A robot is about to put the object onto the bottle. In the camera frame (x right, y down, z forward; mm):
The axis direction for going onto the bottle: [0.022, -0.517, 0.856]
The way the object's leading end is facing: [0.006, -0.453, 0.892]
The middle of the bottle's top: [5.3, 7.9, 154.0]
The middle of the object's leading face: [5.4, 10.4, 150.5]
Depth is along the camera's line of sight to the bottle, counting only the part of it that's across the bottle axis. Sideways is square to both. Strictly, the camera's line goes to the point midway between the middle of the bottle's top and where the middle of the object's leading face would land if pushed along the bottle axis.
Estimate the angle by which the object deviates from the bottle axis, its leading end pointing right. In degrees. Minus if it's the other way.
-1.0

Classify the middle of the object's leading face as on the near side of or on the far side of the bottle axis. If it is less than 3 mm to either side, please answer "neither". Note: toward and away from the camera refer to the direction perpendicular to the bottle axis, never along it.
neither

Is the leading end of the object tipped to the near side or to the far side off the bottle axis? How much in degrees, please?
far side, 4.2 deg
